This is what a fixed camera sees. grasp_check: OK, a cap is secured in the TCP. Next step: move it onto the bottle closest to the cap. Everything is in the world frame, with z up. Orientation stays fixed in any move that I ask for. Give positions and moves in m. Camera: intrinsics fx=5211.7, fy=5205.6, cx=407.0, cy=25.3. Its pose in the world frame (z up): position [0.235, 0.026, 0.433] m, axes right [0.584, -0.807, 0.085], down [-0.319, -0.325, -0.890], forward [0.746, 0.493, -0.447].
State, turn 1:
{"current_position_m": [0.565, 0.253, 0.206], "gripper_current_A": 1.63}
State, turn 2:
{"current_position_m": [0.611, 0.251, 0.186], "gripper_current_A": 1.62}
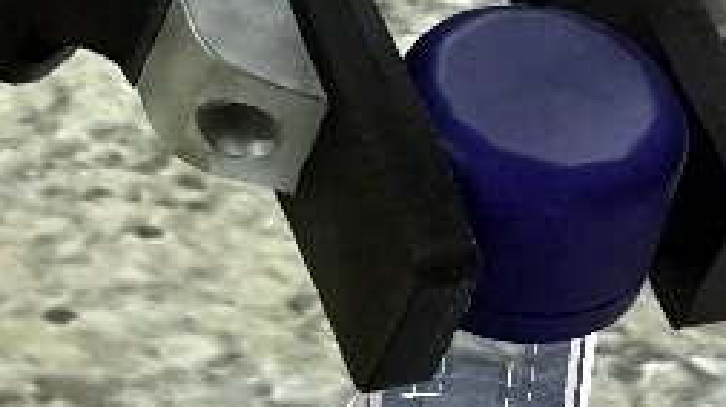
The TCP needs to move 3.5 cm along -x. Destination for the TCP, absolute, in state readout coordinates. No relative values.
[0.576, 0.251, 0.186]
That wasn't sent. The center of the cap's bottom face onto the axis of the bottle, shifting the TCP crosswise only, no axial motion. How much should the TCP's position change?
[-0.002, 0.000, 0.000]
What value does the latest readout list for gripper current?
1.62 A
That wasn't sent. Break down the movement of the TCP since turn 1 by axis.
[0.046, -0.002, -0.020]
